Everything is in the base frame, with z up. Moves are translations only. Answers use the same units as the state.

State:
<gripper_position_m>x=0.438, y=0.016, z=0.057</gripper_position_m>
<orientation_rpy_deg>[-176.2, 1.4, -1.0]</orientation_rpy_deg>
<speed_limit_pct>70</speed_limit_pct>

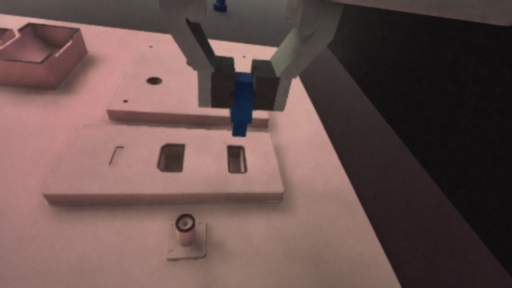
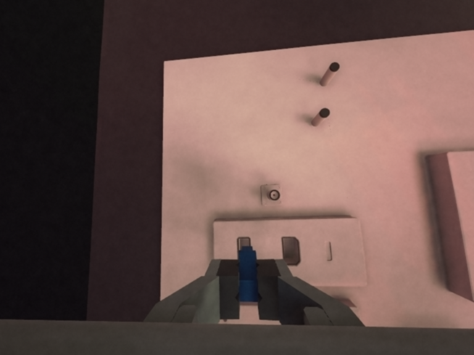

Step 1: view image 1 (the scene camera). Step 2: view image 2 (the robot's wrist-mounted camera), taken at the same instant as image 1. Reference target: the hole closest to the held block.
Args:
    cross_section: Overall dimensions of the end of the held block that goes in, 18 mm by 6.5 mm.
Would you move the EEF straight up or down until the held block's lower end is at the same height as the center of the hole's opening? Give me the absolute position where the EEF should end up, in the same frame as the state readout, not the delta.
x=0.438, y=0.016, z=0.027

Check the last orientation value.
[-176.2, 1.4, -1.0]

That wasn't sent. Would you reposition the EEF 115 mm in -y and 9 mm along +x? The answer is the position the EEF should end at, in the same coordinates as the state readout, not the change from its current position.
x=0.447, y=-0.099, z=0.057
